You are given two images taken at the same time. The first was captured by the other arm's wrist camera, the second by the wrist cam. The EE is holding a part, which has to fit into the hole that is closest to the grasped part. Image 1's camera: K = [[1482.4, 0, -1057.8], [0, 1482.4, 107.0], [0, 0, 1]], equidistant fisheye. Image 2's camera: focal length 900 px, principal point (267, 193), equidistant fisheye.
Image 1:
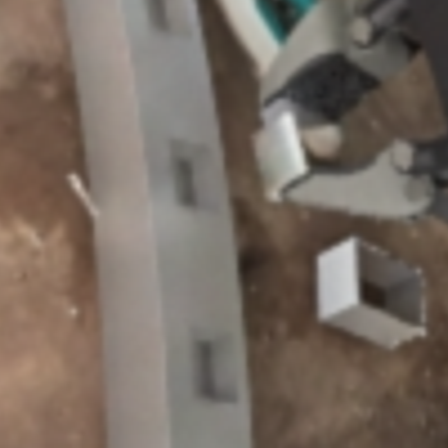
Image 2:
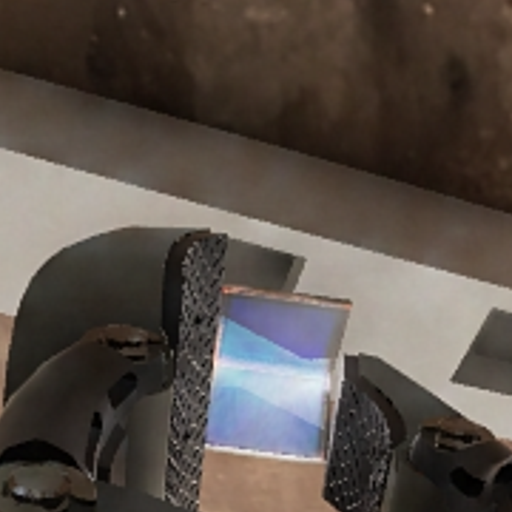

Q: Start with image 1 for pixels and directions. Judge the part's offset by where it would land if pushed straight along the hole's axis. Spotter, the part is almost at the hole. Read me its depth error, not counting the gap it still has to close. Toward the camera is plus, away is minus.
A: -9.8 mm
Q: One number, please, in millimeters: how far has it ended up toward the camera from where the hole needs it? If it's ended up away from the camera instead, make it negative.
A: -9.8 mm
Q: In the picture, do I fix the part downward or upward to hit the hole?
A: Fix it upward in the picture.
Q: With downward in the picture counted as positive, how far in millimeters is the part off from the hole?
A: +11.9 mm
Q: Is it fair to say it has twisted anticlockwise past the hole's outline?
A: Yes
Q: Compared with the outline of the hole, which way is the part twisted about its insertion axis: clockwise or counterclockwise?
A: It's twisted counterclockwise.
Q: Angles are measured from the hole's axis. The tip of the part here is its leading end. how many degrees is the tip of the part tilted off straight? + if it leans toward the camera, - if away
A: -4°
